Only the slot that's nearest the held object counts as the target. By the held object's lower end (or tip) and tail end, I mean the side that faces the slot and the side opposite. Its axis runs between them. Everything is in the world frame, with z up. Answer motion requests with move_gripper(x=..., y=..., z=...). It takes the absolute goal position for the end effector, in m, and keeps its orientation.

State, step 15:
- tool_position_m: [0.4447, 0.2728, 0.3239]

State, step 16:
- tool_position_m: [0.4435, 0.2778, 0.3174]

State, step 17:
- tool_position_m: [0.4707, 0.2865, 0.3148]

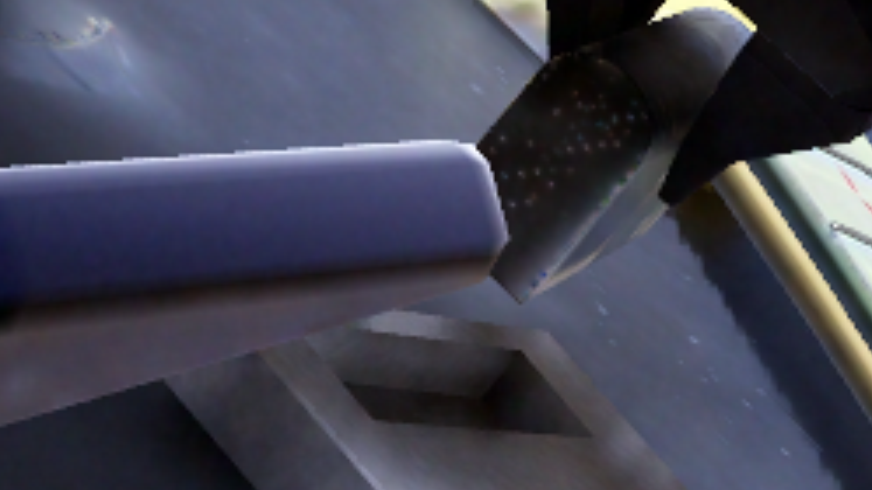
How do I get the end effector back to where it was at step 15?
move_gripper(x=0.4447, y=0.2728, z=0.3239)
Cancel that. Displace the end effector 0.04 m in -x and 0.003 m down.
move_gripper(x=0.4307, y=0.2865, z=0.3118)
